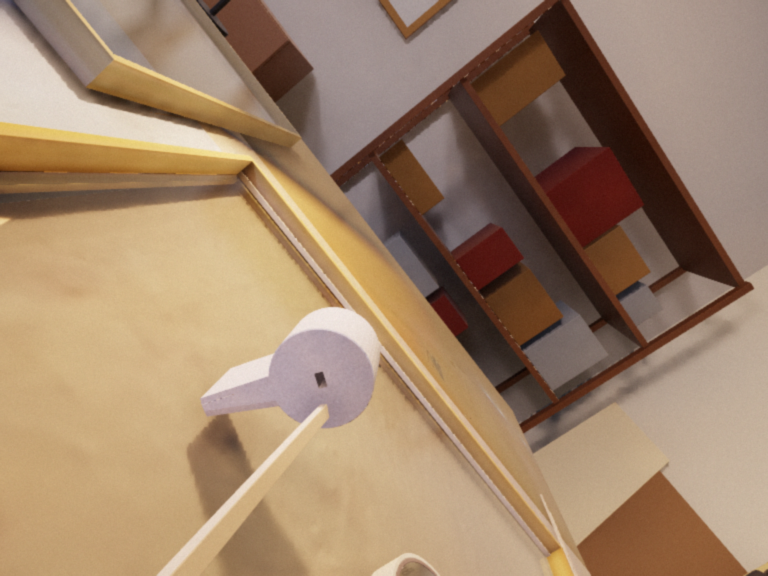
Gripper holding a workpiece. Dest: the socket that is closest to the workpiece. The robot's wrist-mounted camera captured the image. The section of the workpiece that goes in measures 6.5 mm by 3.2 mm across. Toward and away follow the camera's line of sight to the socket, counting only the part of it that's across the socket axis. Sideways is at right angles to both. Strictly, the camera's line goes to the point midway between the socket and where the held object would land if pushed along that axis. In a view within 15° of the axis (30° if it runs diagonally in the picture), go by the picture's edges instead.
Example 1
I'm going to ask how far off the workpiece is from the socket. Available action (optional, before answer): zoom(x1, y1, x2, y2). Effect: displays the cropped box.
zoom(280, 360, 390, 470)
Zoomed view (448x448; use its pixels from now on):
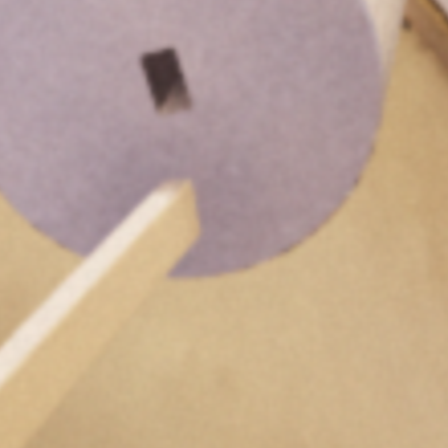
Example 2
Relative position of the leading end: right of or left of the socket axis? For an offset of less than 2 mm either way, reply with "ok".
right
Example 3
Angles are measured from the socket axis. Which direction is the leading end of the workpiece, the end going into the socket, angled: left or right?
right
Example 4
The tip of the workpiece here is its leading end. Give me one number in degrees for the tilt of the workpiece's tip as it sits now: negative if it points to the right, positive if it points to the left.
-8°
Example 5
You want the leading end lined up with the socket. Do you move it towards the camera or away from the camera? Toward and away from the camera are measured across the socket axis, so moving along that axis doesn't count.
towards
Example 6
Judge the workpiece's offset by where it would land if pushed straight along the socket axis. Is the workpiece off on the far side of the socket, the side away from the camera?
Yes
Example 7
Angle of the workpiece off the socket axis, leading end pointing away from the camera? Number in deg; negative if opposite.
7
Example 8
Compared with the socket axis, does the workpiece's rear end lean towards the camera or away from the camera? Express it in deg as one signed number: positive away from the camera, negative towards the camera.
-7
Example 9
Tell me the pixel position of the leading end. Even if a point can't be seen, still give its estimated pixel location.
[181, 209]
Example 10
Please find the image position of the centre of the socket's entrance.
[166, 82]
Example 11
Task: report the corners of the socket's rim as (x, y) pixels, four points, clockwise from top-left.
[138, 55], [174, 46], [194, 108], [158, 117]
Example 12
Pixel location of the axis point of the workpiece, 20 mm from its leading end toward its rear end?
[123, 277]
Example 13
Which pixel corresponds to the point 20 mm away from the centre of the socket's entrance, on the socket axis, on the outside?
[126, 165]
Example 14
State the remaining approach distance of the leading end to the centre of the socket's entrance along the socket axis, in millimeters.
15 mm
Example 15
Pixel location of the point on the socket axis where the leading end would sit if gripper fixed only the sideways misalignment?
[137, 141]
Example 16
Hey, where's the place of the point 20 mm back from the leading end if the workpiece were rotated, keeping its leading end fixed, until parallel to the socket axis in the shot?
[139, 312]
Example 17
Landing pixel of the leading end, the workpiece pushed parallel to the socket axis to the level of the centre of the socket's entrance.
[206, 145]
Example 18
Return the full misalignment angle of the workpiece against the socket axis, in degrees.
10
